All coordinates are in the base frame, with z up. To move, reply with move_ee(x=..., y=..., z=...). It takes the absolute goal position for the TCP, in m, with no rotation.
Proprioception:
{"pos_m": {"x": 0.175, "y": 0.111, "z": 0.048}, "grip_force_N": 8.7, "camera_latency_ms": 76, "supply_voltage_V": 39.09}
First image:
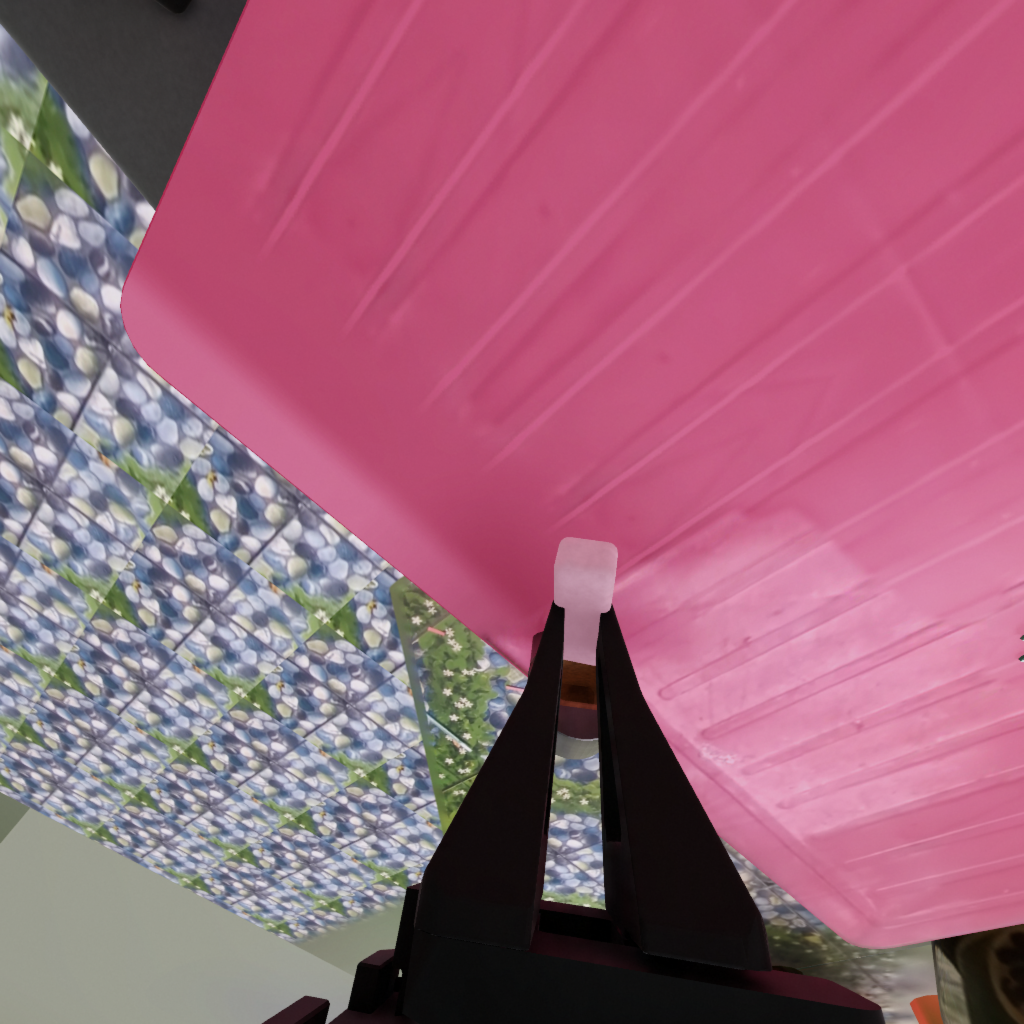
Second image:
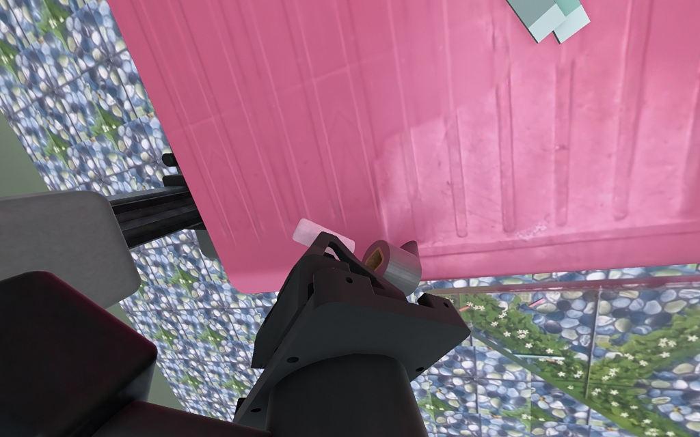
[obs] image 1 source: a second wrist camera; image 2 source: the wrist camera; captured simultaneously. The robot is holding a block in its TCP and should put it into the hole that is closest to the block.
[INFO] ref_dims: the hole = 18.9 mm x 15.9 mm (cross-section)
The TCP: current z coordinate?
0.048 m
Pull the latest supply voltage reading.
39.09 V
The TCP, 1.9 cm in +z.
move_ee(x=0.175, y=0.111, z=0.067)
